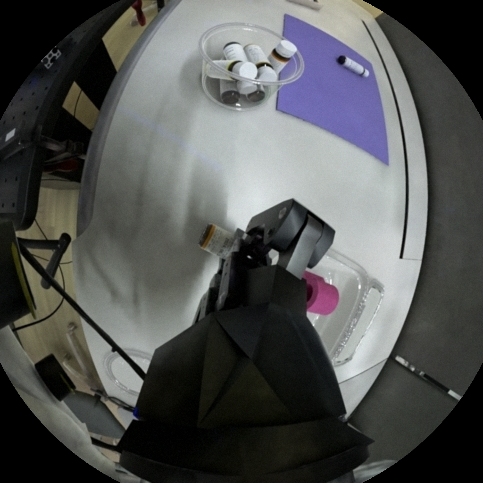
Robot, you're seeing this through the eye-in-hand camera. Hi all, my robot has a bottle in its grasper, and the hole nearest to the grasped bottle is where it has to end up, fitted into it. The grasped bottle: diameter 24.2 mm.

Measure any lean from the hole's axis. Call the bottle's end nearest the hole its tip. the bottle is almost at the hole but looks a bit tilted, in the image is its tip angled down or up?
its tip is angled down.

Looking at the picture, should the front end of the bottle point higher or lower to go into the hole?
higher

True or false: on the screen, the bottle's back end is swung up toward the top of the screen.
True

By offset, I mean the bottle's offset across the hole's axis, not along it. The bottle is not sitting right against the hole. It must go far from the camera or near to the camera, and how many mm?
Far from the camera, by 11.4 mm.

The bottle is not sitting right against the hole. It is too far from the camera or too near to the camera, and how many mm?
Too near to the camera, by 11.4 mm.

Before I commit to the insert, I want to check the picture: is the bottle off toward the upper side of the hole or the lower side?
It's off toward the upper side in the picture.
